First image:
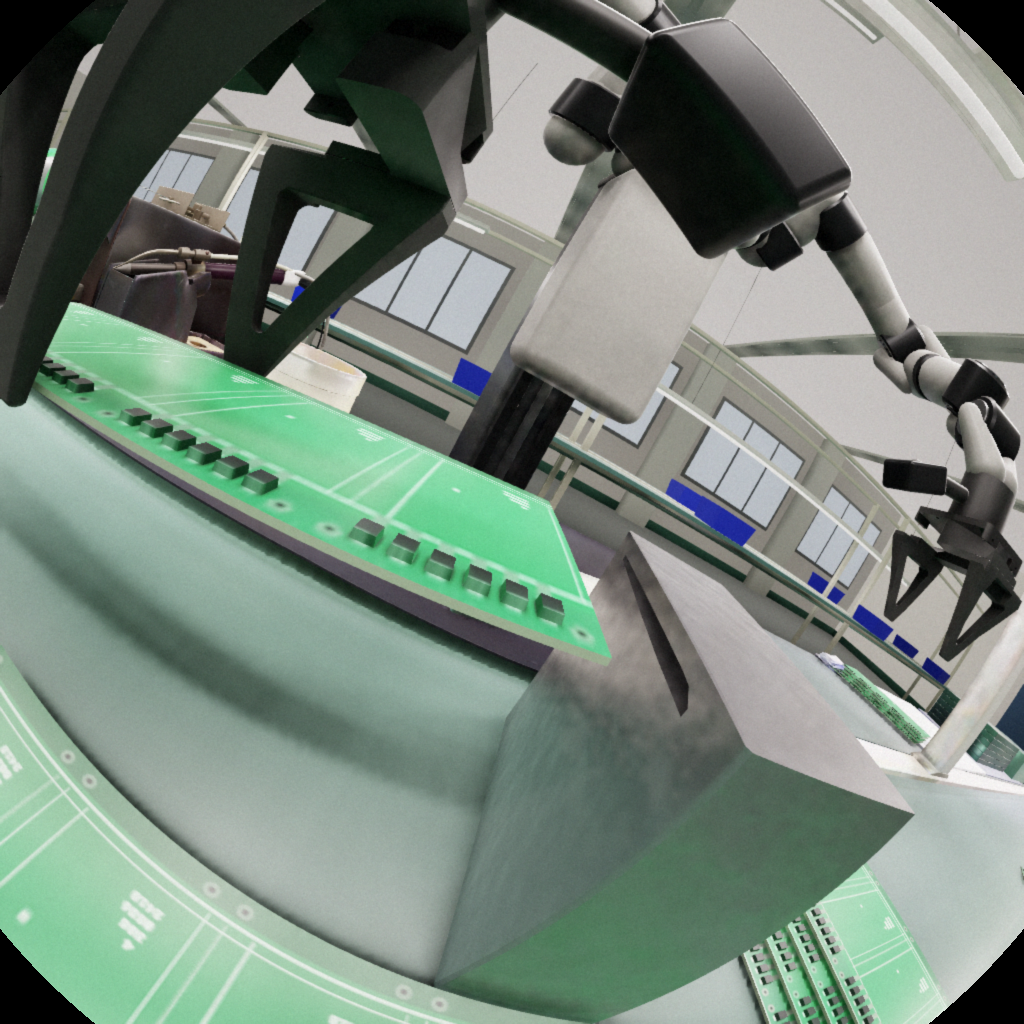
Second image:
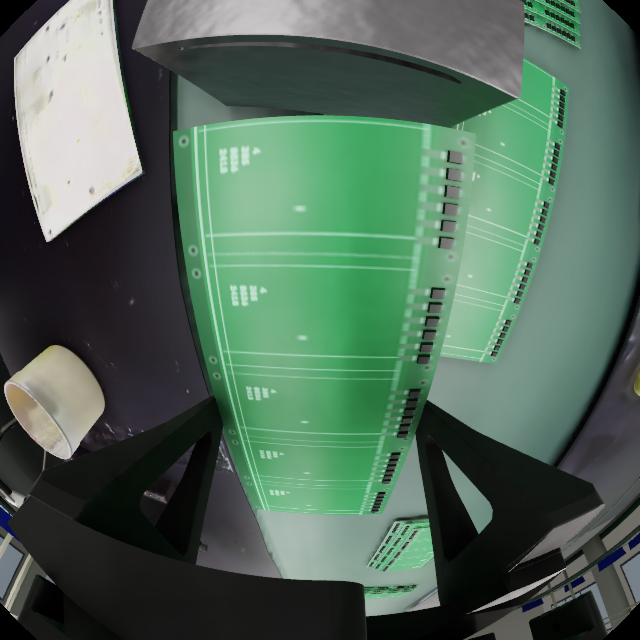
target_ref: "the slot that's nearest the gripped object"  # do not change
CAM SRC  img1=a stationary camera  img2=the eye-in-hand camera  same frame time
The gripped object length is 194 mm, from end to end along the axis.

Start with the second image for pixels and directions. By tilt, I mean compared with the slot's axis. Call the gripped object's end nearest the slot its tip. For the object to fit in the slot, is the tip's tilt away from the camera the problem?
No

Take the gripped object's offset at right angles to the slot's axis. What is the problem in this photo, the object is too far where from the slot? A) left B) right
B

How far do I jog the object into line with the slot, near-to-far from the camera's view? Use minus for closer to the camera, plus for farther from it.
+4.8 mm

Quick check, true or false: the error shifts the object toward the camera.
True

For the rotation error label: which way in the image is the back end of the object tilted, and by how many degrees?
Right, 10°
